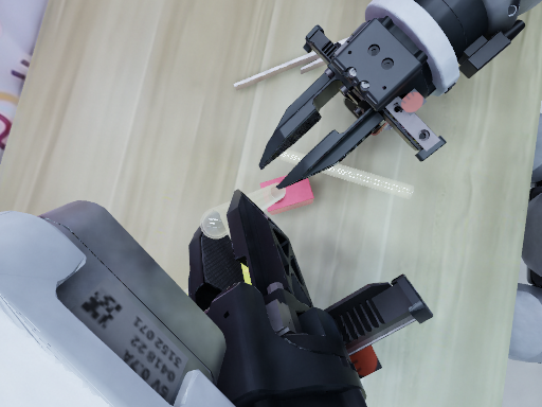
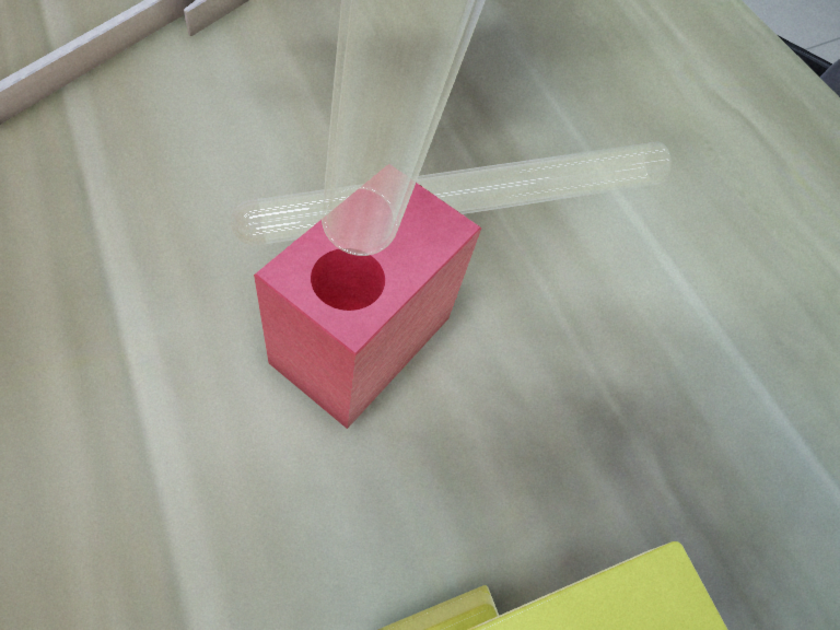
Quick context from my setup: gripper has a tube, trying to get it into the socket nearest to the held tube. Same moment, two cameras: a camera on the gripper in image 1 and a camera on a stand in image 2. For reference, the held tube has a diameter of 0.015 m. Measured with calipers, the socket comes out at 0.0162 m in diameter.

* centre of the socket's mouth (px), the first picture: [276, 194]
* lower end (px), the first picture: [277, 191]
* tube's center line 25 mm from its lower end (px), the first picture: [271, 194]
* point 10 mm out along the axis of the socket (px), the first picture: [275, 193]
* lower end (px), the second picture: [360, 220]
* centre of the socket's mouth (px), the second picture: [348, 278]
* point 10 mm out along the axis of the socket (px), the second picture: [350, 251]
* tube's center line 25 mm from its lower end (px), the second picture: [374, 158]
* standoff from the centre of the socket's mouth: 18.2 mm
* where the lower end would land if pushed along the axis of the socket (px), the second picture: [355, 271]
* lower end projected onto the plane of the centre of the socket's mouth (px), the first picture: [279, 194]

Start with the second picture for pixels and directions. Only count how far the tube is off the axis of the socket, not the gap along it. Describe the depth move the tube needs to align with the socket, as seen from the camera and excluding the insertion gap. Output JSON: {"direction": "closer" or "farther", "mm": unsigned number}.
{"direction": "closer", "mm": 1.9}

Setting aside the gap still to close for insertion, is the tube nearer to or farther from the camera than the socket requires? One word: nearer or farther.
farther

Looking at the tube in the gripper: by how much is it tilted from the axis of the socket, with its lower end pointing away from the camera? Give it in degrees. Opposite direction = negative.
15.5

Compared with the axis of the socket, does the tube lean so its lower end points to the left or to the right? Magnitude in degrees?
3.0° left

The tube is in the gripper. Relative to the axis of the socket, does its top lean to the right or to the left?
right

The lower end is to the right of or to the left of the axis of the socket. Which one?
right

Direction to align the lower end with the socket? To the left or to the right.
left
